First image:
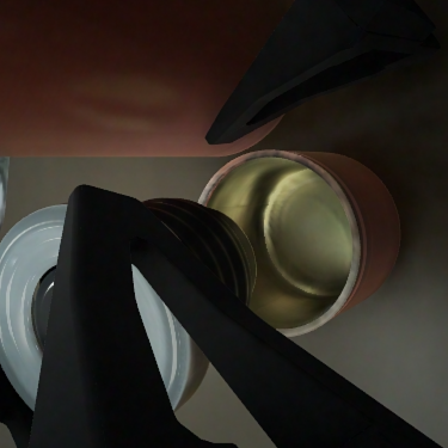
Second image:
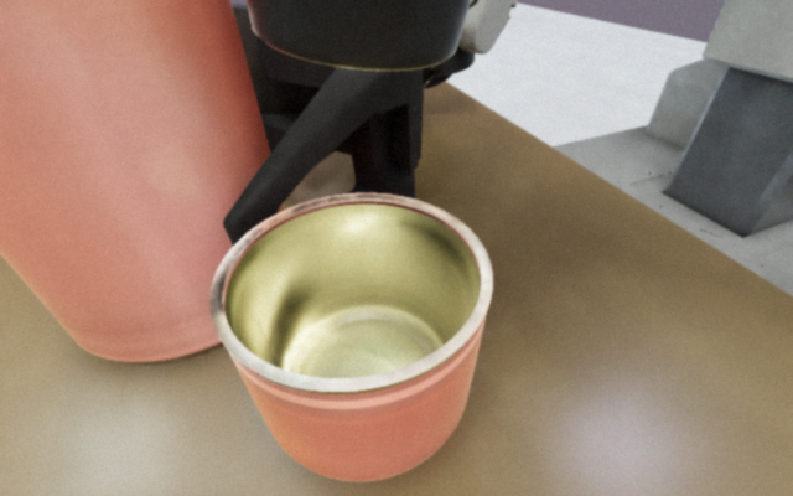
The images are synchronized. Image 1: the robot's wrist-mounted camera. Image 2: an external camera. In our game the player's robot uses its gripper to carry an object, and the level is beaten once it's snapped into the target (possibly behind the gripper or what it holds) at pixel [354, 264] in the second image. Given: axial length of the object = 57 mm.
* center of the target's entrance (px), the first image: [268, 244]
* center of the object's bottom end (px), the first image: [203, 263]
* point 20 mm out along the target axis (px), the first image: [237, 252]
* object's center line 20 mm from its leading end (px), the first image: [167, 282]
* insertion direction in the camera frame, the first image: [0.58, -0.10, 0.81]
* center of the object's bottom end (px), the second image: [357, 38]
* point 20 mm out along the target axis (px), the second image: [345, 190]
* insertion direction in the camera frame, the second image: [0.02, 0.77, 0.64]
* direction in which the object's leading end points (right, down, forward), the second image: [-0.12, 0.74, 0.67]
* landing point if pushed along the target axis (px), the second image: [373, 256]
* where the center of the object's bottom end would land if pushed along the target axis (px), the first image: [282, 243]
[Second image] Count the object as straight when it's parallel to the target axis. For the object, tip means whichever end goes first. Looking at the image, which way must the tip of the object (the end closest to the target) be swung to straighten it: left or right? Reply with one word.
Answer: right
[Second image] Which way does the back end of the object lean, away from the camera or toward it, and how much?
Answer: Toward the camera, 3 degrees.
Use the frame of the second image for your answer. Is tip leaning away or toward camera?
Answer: away
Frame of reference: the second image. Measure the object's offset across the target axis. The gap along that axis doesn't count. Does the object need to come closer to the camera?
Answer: Yes.
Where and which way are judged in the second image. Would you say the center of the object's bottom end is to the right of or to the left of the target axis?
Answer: right
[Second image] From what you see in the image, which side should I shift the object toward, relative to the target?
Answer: The left
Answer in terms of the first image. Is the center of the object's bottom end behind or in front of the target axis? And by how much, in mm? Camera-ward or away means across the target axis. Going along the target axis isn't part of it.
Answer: 5 mm in front
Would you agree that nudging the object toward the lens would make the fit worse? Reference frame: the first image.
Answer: Yes
